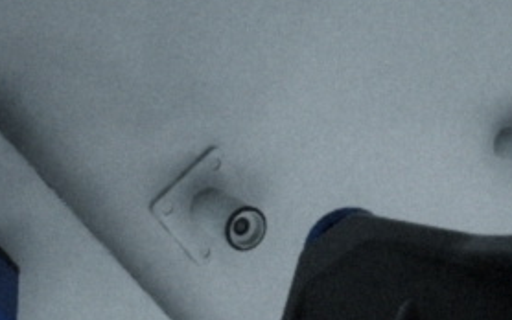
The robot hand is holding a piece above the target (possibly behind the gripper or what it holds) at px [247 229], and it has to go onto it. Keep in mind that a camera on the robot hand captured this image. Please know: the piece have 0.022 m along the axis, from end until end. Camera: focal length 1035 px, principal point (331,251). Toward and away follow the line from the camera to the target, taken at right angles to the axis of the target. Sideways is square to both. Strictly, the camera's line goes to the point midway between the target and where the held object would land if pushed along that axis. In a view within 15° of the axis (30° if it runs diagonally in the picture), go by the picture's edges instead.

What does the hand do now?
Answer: Tilt the piece's rear end 11° toward the top of the picture and 10° away from the viewer, pivoting on its leading end. Move the piece 0.005 m toward the bottom of the picture. Then push it straight on.
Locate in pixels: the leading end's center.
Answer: (345,248)
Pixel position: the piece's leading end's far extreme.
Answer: (378,267)
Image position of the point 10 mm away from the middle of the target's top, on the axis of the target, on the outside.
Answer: (274,244)
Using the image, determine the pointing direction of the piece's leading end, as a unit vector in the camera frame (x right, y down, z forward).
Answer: [-0.30, -0.38, 0.87]
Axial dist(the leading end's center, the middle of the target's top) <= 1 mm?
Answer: No
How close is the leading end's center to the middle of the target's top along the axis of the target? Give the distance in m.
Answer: 0.029 m
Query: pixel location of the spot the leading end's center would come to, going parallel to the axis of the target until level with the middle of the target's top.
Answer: (259,204)
